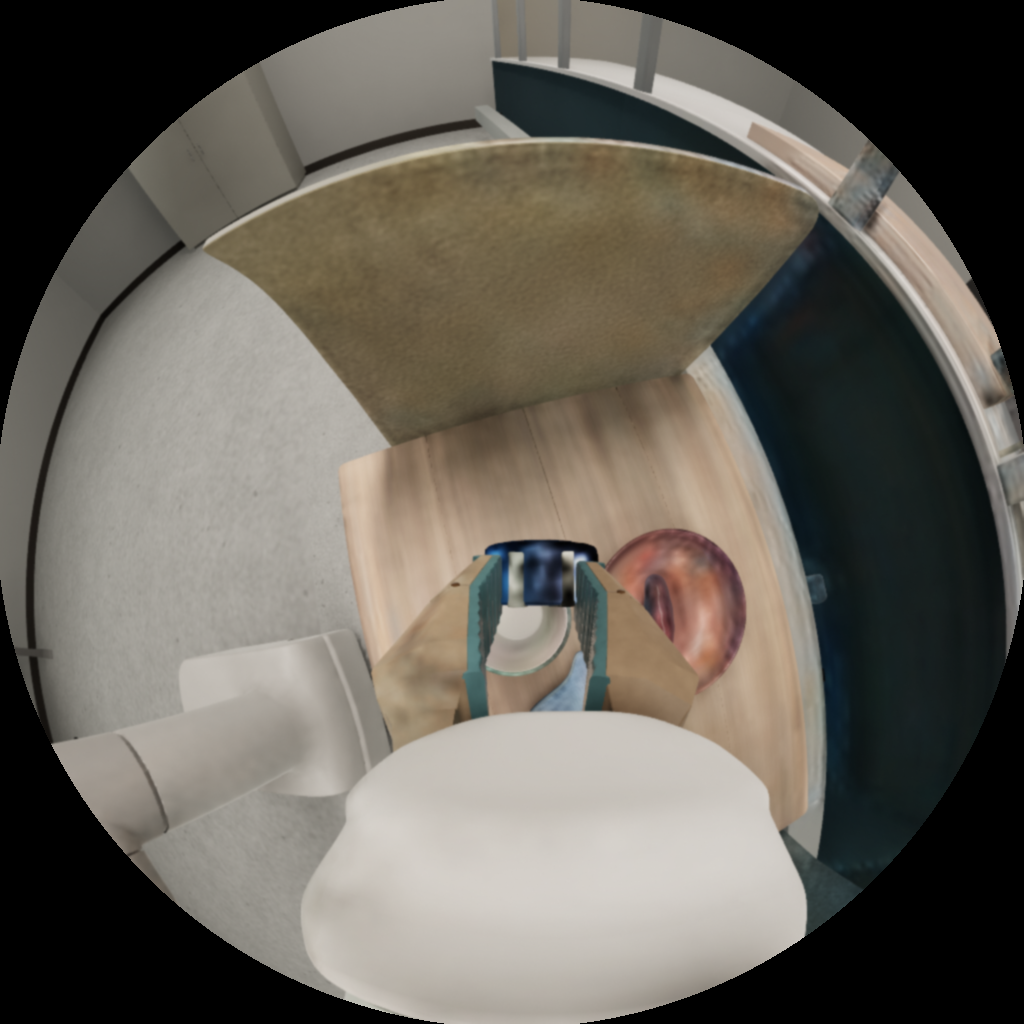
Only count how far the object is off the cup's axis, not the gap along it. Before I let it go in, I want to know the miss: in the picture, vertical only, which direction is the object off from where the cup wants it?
Up
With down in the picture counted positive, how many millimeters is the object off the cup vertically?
-27.2 mm
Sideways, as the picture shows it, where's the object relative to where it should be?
Too far right
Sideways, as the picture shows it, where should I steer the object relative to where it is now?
Further left
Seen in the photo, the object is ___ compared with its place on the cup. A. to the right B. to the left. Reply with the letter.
A
